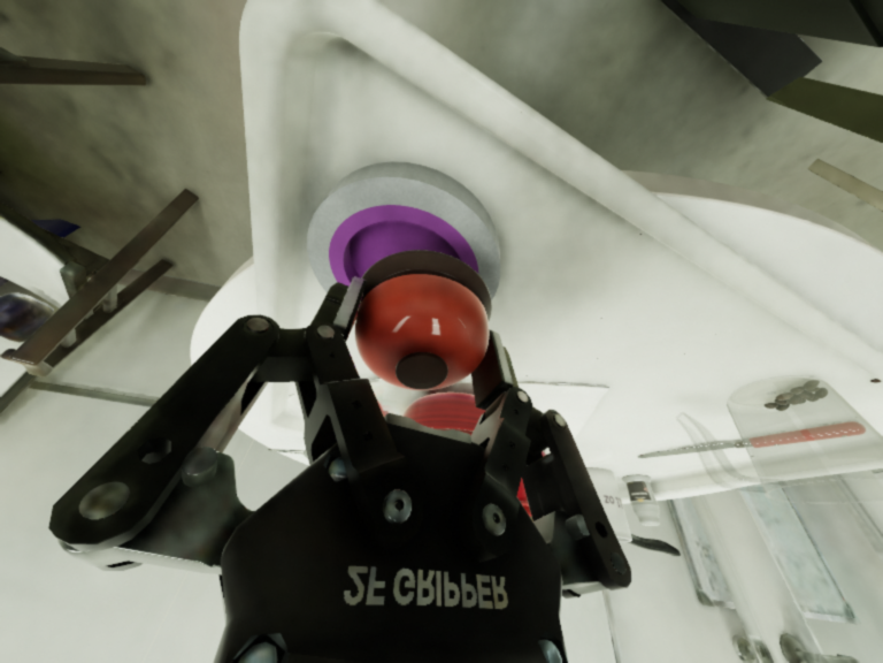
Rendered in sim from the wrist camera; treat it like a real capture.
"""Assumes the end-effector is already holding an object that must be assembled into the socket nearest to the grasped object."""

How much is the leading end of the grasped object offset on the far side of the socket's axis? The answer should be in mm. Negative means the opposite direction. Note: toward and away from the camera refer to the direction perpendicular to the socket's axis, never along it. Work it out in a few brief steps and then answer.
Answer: Leading end at [423, 308], socket at [404, 276]
Gap along the axis ≈ 28.1 mm
Pushed straight in, it lands at [429, 275]
Its miss has a component of 7.6 px towards the camera
Scale that way ≈ 1.27 px/mm
Offset = 7.6 / 1.27 = 6.0 mm
Final answer: -6.0
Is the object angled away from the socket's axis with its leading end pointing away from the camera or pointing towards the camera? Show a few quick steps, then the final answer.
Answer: Leading end at [423, 308]
30 mm back along its center line: [420, 350]
If it were straight, that would be at [415, 354]
The difference has a component of 4.6 px towards the camera
At about 1.22 px/mm, that's 4.6 / 1.22 = 3.8 mm
Its tail end leans asin(3.8 / 30) = 7° that way, so its leading end points away from the camera
Final answer: away
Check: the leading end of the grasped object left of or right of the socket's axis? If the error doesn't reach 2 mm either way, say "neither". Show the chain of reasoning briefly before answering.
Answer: Leading end at [423, 308], socket at [404, 276]
Gap along the axis ≈ 28.1 mm
Pushed straight in, it lands at [429, 275]
Its miss has a component of 24.7 px right
Scale that way ≈ 1.66 px/mm
Offset = 24.7 / 1.66 = 14.9 mm
Final answer: right
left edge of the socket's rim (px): [343, 262]
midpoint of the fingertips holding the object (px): [423, 312]
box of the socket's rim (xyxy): [343, 220, 464, 316]
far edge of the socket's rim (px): [397, 315]
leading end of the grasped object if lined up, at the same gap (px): [395, 310]
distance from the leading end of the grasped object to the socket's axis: 16.0 mm
